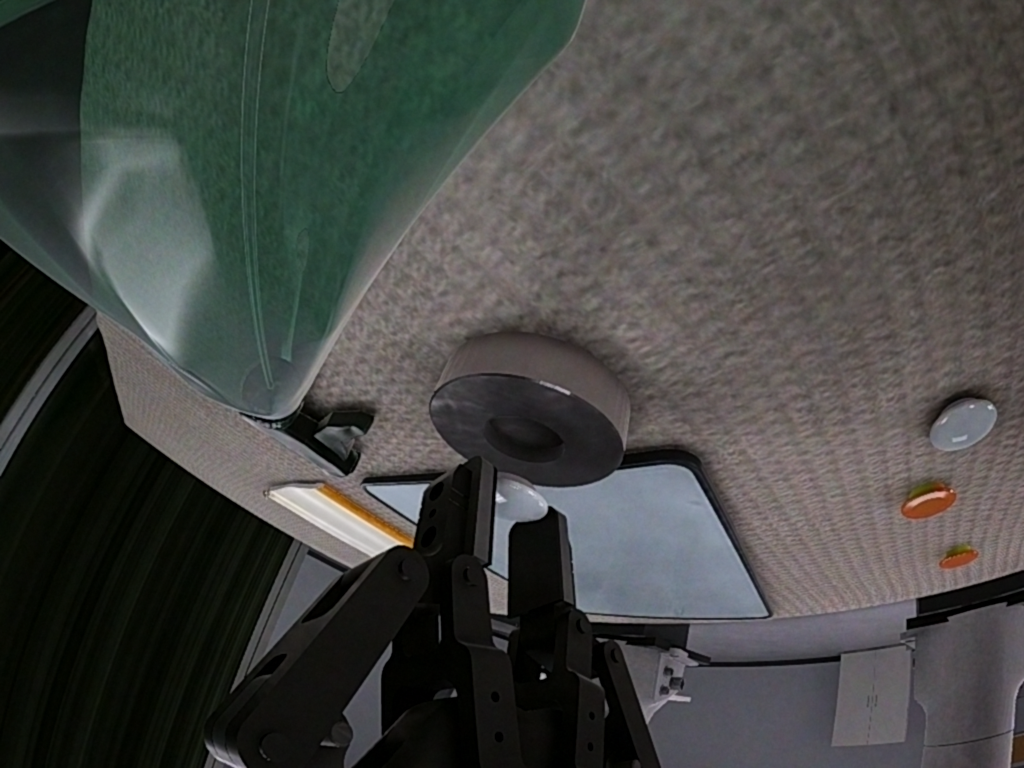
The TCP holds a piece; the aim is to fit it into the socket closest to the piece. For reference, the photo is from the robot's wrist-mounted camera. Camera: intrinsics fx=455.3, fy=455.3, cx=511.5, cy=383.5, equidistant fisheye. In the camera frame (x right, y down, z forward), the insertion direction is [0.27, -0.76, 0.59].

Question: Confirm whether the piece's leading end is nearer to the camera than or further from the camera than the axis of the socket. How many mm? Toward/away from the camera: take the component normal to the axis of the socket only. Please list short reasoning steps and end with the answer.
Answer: Leading end at (509, 486), socket at (523, 440)
Gap along the axis ≈ 17.1 mm
Pushed straight in, it lands at (521, 444)
Its miss has a component of 4.4 px further from the camera
Scale that way ≈ 1.36 px/mm
Offset = 4.4 / 1.36 = 3.2 mm
Final answer: 3.2 mm further

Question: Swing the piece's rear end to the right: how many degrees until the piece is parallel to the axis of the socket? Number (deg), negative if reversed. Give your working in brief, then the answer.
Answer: Leading end at (509, 486)
10 mm back along its center line: (501, 511)
If it were straight, that would be at (500, 512)
The difference has a component of 0.3 px to the right
At about 2.99 px/mm, that's 0.3 / 2.99 = 0.1 mm
Its rear end leans asin(0.1 / 10) = 1° that way, so its leading end points to the left
Final answer: -1

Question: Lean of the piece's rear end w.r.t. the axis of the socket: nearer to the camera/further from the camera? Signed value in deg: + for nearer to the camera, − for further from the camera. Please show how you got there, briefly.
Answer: Leading end at (509, 486)
10 mm back along its center line: (501, 511)
If it were straight, that would be at (500, 512)
The difference has a component of 0.3 px nearer to the camera
At about 1.02 px/mm, that's 0.3 / 1.02 = 0.3 mm
Its rear end leans asin(0.3 / 10) = 2° that way, so its leading end points further from the camera
Final answer: 2

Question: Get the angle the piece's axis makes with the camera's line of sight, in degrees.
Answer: 65

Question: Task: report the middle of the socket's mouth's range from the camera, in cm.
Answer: 16.3 cm

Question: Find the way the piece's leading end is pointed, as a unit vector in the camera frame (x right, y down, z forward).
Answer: [0.25, -0.75, 0.61]
